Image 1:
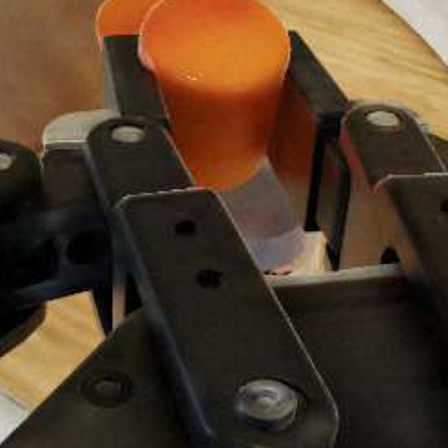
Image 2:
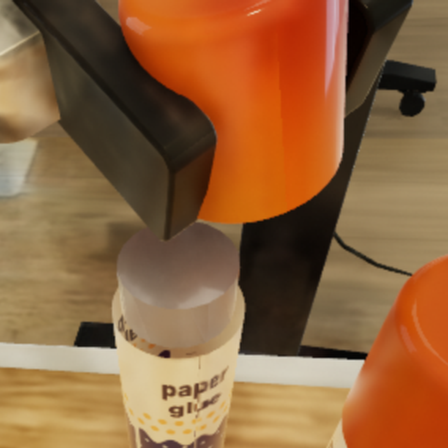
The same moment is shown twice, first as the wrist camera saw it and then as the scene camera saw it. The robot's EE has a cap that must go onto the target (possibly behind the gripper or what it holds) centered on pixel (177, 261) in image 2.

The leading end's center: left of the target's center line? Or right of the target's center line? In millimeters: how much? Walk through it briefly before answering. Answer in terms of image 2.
Leading end at (248, 161), target at (177, 261)
Gap along the axis ≈ 17.2 mm
Pushed straight on, it lands at (237, 245)
Its miss has a component of 58.5 px right
Scale that way ≈ 5.81 px/mm
Offset = 58.5 / 5.81 = 10.1 mm
Answer: 10.1 mm right

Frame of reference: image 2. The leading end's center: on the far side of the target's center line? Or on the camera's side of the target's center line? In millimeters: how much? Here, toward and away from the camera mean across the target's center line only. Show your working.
Image 2: leading end at (248, 161), target at (177, 261)
Image 1: leading end at (200, 137), target at (260, 197)
Let g be the gap along the axis, d the offset away from image 2's camera, and s the offset to the right in image 2
s ≈ 10.1 mm
In image 2 it looks 14.8 mm out along the axis: 0.7 g + 0.71 d - 0.05 s = 14.8
In image 1 it looks 12.1 mm out along the axis: 0.63 g - 0.65 d + 0.42 s = 12.1
Solving: g = 17.2 mm, d = 4.6 mm
Answer: 4.6 mm to the far side

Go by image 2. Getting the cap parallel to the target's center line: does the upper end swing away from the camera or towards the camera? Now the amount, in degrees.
3 deg away

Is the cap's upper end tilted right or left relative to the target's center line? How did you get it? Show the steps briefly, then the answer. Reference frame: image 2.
Leading end at (248, 161)
20 mm back along its center line: (232, 30)
If it were straight, that would be at (265, 21)
The difference has a component of 33.1 px left
At about 8.32 px/mm, that's 33.1 / 8.32 = 4.0 mm
Its upper end leans asin(4.0 / 20) = 12° that way, so its leading end points right
Answer: left
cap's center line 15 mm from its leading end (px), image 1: (209, 84)
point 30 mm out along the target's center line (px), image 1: (254, 91)
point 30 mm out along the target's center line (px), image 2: (179, 98)
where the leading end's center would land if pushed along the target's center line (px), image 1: (207, 194)
